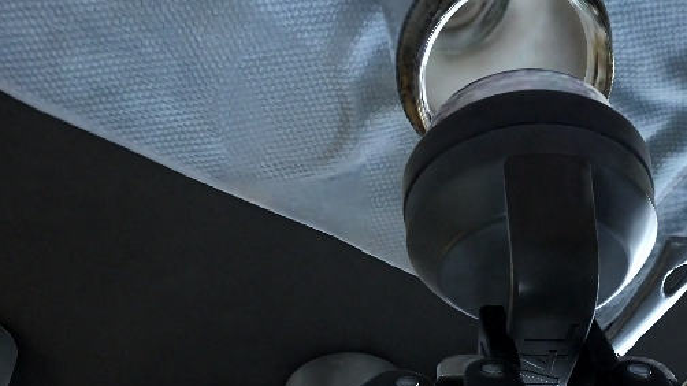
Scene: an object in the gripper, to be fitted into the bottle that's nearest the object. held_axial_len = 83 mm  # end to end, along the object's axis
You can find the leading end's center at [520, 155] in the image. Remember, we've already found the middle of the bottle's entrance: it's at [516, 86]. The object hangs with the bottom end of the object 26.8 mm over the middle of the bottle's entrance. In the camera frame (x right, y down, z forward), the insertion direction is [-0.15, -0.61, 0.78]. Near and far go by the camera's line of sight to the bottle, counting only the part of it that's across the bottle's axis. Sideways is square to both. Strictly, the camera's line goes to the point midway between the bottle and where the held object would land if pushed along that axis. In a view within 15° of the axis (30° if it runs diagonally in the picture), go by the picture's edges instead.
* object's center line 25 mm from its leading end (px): [525, 208]
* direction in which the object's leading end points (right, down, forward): [0.00, -0.82, 0.58]
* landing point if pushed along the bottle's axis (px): [504, 125]
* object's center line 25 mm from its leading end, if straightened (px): [539, 190]
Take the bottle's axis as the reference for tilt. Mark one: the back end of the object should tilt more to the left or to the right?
right
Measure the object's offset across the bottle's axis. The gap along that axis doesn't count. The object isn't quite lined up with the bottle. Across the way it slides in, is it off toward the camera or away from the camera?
away
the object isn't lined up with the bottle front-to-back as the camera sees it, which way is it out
back, away from the camera
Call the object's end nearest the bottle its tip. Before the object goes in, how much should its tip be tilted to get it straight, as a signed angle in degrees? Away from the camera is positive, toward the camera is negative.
+9°
